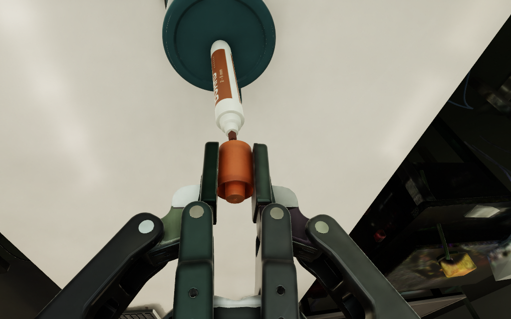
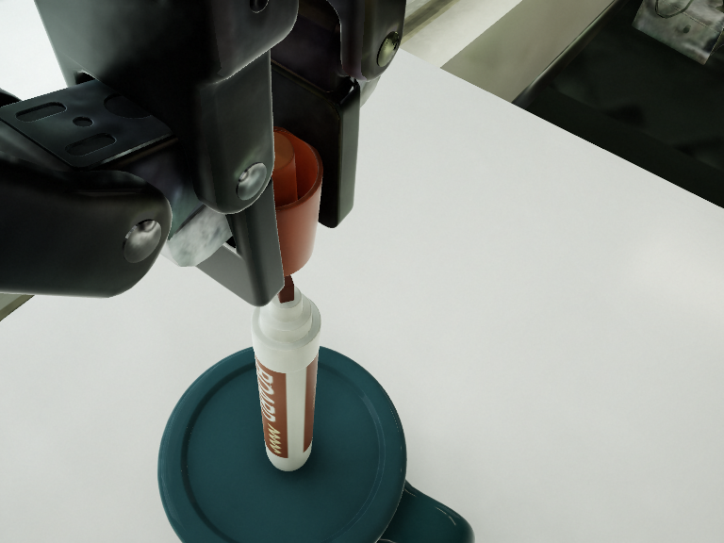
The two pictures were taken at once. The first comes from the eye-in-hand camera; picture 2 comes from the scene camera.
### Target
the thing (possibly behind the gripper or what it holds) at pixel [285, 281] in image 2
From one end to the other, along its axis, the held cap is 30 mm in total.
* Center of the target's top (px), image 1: x=232, y=140
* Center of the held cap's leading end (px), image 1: x=235, y=150
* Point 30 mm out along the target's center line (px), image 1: x=238, y=180
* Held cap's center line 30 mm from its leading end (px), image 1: x=235, y=198
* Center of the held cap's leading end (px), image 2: x=272, y=242
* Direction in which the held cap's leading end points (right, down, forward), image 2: [-0.10, 0.48, 0.87]
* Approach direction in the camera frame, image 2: [-0.09, 0.59, 0.81]
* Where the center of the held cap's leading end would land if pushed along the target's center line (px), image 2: x=273, y=273
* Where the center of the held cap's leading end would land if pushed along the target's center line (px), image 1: x=233, y=136
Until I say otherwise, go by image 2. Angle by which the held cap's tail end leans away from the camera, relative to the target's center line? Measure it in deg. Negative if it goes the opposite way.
-7
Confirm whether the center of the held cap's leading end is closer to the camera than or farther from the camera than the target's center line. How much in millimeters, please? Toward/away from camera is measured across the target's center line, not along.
Farther, 2.2 mm
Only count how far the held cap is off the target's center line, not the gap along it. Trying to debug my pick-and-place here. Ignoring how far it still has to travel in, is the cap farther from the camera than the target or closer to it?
Farther
